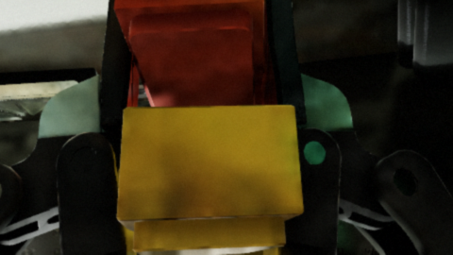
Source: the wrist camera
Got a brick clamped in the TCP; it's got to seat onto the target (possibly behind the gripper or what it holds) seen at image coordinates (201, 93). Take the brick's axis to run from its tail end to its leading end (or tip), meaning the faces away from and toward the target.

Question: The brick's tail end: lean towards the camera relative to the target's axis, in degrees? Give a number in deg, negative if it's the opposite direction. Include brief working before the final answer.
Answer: If it were straight, the brick would be seen about 68° from end-on
It's seen about 79° from end-on
Its tail end leans 79 - 68 = 11° farther from the camera, so its leading end points closer to the camera
Answer: -11
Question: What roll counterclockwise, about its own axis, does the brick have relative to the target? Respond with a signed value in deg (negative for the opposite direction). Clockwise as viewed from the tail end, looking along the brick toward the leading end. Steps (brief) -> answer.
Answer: Across its leading end, its midline runs from (133, 142) to (267, 139)
Matched to the target, that would run from (134, 144) to (268, 137)
So it's rolled about 8° clockwise
Answer: -8
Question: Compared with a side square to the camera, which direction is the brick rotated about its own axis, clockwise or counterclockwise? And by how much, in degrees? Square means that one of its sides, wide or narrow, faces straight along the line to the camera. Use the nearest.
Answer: 3 degrees clockwise
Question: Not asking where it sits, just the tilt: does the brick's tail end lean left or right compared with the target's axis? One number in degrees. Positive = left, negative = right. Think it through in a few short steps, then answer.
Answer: Leading end at (201, 141)
20 mm back along its center line: (202, 233)
If it were straight, that would be at (200, 231)
The difference has a component of 1.8 px right
At about 4.61 px/mm, that's 1.8 / 4.61 = 0.4 mm
Its tail end leans asin(0.4 / 20) = 1° that way, so its leading end points left
Answer: -1
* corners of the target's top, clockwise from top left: (123, 32), (254, 26), (257, 137), (164, 141)
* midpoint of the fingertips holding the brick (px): (200, 6)
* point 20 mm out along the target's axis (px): (201, 173)
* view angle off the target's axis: 63 degrees
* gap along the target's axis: 12.1 mm
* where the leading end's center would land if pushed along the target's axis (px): (201, 94)
